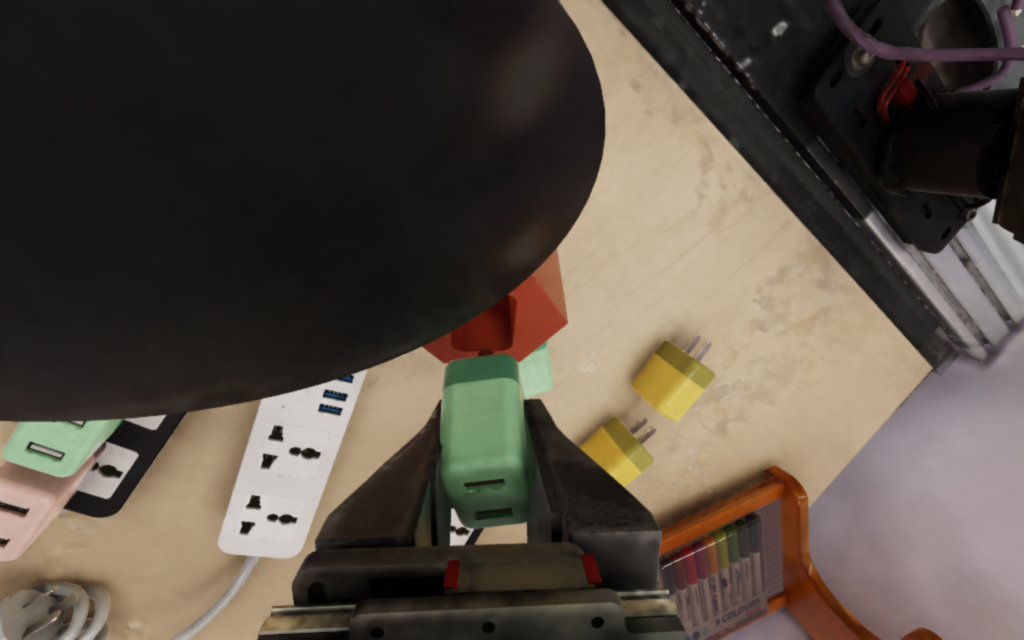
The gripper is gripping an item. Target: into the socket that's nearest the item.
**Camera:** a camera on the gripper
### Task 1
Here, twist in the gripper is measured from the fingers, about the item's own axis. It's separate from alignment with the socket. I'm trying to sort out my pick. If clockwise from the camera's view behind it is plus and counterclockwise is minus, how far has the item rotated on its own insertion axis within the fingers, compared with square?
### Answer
-9°
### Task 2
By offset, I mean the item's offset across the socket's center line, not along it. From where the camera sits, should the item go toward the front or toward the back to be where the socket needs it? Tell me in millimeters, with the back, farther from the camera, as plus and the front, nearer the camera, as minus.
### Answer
-4 mm
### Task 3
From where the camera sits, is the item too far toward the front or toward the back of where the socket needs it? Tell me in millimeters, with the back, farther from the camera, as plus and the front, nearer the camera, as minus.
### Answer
+4 mm
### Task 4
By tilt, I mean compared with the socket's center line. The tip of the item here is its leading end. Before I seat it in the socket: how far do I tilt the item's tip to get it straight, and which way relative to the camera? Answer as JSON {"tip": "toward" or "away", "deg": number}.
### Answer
{"tip": "toward", "deg": 14}
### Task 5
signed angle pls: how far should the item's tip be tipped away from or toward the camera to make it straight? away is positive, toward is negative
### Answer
-14°
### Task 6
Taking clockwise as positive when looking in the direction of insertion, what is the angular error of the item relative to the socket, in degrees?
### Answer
-11°
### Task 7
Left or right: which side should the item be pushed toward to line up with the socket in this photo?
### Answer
left
